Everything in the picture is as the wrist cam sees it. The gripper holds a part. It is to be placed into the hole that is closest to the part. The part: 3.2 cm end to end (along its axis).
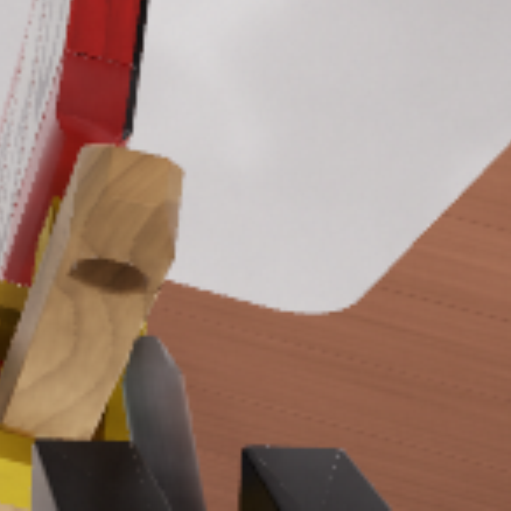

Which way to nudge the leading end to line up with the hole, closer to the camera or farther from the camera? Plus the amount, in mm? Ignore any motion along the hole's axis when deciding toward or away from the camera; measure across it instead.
Closer, 4.3 mm
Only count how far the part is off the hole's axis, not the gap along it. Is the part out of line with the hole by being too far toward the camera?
No
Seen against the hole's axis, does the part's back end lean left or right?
Right
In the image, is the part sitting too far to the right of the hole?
Yes
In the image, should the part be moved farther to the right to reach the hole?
No
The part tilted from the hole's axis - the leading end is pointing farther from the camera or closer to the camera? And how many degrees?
Farther, 7 degrees
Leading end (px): [145, 338]
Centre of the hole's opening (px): [110, 276]
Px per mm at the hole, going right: 11.8
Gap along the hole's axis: 3.3 mm
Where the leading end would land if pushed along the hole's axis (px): [149, 303]
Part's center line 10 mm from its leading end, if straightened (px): [133, 448]
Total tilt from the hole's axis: 15 degrees
